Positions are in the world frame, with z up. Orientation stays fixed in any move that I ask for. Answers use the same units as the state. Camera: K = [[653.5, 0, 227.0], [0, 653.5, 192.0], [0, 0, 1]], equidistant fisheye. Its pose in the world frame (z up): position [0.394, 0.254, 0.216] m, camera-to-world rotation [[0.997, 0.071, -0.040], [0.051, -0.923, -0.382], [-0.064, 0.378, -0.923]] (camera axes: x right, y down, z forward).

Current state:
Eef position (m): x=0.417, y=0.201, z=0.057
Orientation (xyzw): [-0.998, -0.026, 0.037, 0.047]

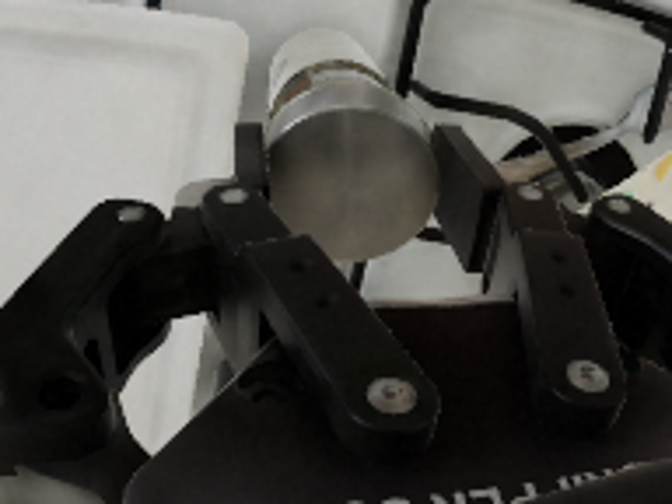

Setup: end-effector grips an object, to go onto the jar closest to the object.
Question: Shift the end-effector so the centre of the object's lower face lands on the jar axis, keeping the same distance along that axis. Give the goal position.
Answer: x=0.418, y=0.199, z=0.057
